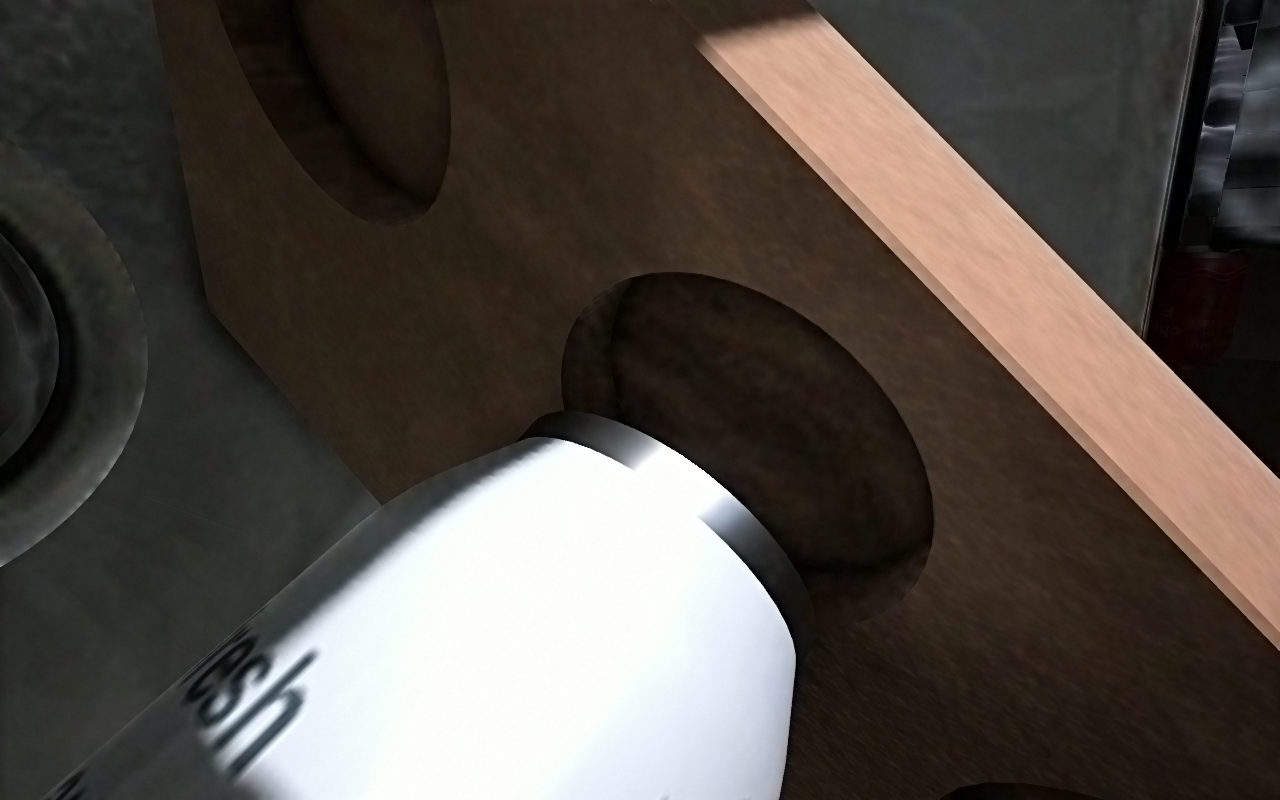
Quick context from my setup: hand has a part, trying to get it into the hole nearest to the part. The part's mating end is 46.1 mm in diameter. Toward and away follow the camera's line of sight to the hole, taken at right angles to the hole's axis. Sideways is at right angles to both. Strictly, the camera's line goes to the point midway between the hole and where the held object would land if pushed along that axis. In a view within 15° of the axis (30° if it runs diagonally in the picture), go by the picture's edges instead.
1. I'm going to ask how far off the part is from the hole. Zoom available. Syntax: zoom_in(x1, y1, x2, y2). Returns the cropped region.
zoom_in(380, 30, 1150, 800)
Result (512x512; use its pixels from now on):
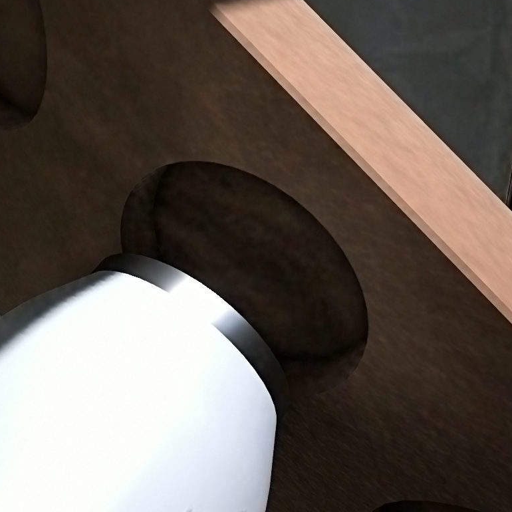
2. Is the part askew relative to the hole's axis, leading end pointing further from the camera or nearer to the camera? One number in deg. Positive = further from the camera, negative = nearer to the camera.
-7
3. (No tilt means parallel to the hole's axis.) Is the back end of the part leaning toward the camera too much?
No
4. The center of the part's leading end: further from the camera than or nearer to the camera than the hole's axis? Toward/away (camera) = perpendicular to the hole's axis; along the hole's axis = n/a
further
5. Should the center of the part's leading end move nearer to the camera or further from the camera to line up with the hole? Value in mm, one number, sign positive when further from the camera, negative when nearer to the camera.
-11
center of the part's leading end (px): (182, 343)
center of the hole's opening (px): (222, 290)
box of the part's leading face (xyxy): [96, 253, 289, 421]
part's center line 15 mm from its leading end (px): (130, 409)
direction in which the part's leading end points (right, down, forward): [0.58, -0.61, 0.54]
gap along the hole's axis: 7 mm
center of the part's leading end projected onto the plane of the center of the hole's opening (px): (201, 320)
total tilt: 8 deg
